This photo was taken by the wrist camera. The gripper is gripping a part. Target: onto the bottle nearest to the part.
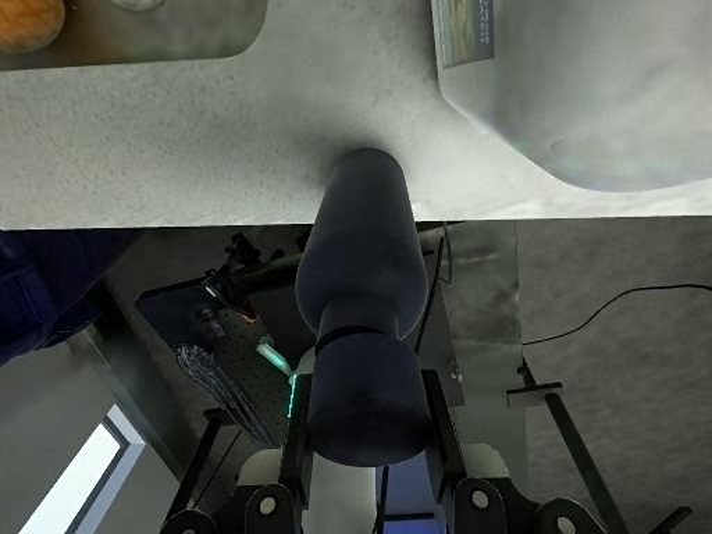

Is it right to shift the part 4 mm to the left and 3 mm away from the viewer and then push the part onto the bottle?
Not yet. Tilt the part's rear end 3° to the left, pivoting on its leading end. Then make that move, and slide it straight on.
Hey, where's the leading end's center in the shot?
(366, 369)
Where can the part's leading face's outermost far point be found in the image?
(364, 401)
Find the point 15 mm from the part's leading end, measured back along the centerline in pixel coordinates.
(368, 403)
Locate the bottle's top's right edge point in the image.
(400, 359)
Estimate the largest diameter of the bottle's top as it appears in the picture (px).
85
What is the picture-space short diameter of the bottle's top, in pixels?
58
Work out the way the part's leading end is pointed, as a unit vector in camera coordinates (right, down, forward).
[-0.01, -0.56, 0.83]
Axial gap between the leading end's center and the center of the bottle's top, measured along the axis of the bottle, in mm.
9 mm
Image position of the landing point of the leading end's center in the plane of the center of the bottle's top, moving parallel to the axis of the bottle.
(367, 351)
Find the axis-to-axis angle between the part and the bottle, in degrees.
3
